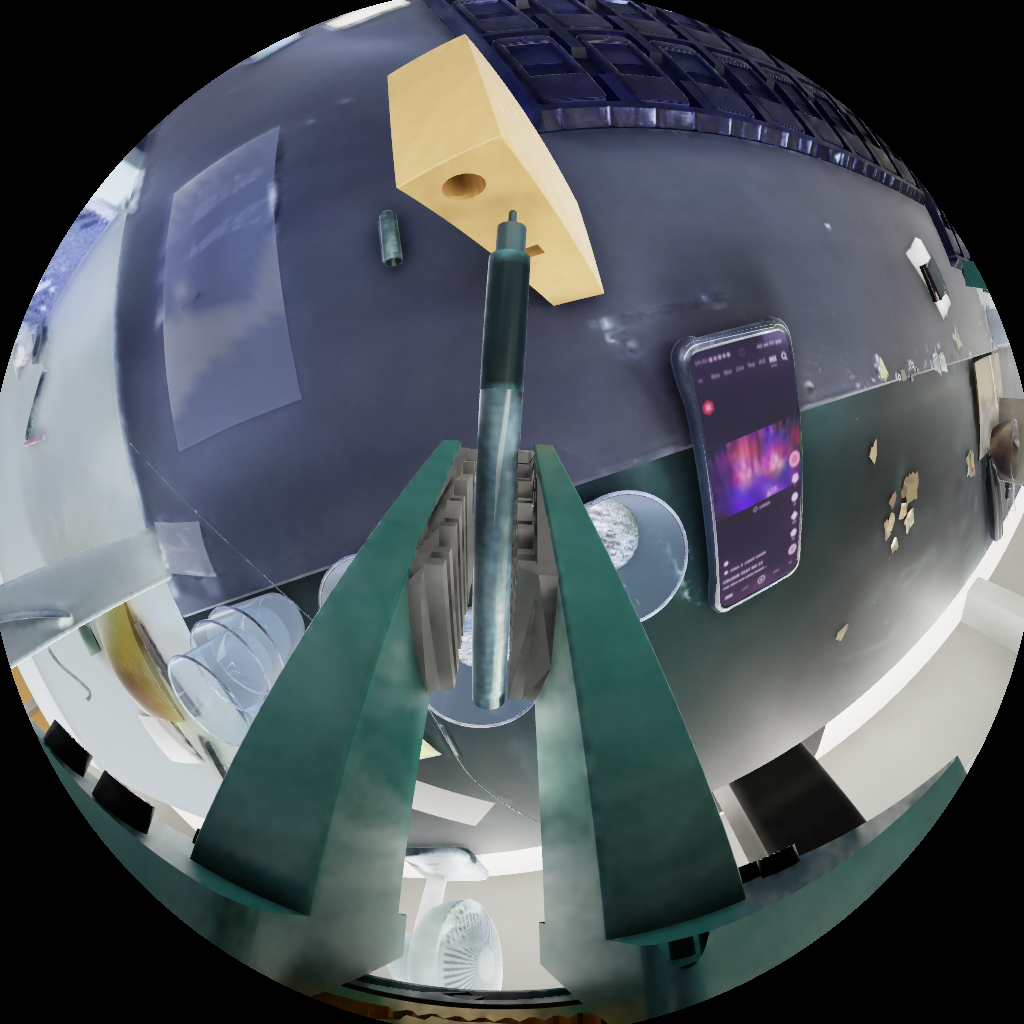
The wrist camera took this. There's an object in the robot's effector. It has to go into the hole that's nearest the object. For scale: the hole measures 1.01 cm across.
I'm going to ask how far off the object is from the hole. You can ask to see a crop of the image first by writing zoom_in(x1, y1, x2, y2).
zoom_in(390, 80, 620, 310)
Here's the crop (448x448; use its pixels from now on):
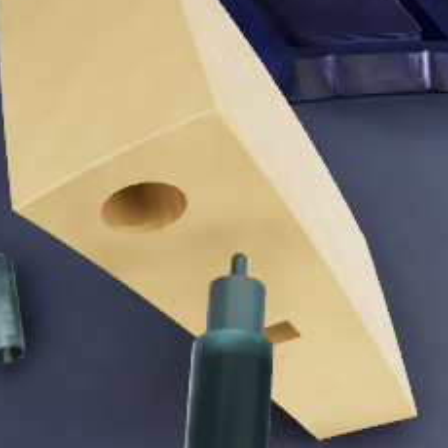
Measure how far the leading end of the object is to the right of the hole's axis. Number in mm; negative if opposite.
+9.6
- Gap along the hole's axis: 6.3 mm
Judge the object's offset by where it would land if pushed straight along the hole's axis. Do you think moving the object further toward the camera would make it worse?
No
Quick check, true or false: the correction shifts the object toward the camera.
True
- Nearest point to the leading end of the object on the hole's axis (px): (151, 245)
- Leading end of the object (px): (239, 254)
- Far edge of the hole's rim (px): (151, 231)
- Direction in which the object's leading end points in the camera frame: [0.05, -0.97, -0.22]
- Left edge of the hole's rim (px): (101, 219)
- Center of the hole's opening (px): (144, 208)
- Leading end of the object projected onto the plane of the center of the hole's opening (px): (230, 218)
